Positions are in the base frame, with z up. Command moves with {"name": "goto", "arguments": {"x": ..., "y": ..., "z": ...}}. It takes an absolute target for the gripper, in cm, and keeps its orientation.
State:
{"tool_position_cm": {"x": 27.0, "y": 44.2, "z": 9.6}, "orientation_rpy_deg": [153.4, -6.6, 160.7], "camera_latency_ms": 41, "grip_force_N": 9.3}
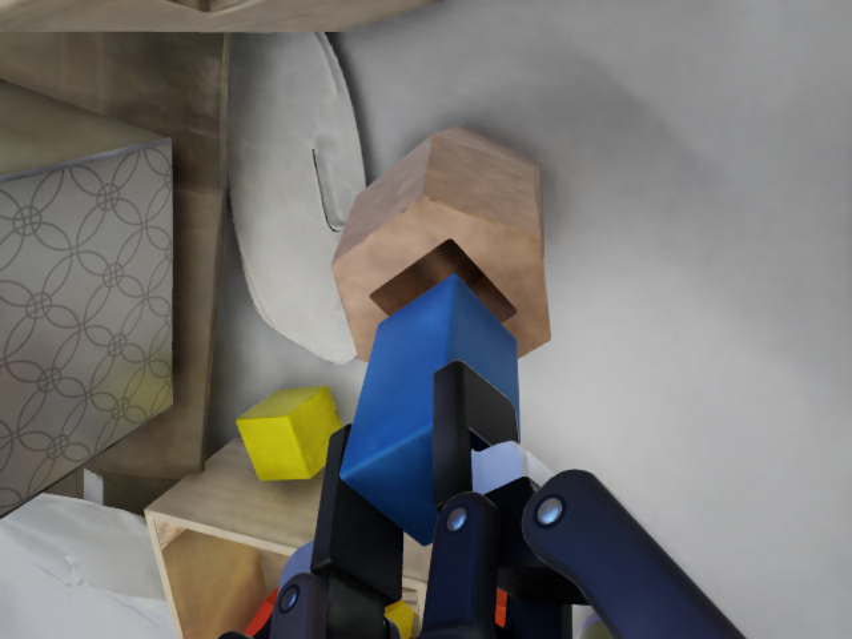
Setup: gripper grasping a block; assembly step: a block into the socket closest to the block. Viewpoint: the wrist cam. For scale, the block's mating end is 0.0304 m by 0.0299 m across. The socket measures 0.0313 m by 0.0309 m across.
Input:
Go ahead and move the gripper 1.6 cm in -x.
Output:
{"name": "goto", "arguments": {"x": 25.4, "y": 44.2, "z": 9.6}}
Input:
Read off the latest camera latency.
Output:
41 ms
